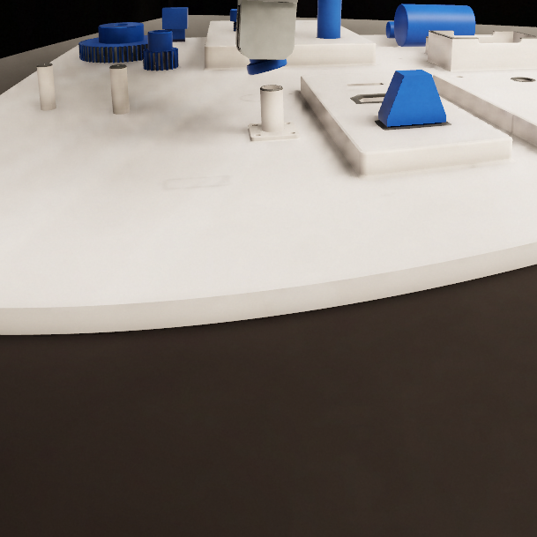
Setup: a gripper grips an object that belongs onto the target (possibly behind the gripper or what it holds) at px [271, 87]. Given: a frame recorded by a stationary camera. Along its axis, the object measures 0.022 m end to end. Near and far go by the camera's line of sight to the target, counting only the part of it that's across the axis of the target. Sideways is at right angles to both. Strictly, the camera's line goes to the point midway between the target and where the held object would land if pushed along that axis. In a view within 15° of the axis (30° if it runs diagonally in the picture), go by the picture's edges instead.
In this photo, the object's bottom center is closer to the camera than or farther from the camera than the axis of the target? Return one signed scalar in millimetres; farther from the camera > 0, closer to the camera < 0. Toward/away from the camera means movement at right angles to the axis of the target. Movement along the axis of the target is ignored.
-1.1
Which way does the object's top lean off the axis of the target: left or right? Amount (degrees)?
Left, 14°
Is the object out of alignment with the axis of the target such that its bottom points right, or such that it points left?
Right
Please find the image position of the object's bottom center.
(268,69)
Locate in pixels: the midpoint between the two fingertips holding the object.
(261,60)
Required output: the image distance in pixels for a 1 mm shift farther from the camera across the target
0.6
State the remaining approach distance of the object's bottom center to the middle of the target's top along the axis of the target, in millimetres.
6.3 mm
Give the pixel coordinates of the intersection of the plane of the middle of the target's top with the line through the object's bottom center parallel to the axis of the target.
(268,87)
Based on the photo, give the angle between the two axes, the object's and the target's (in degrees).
15°
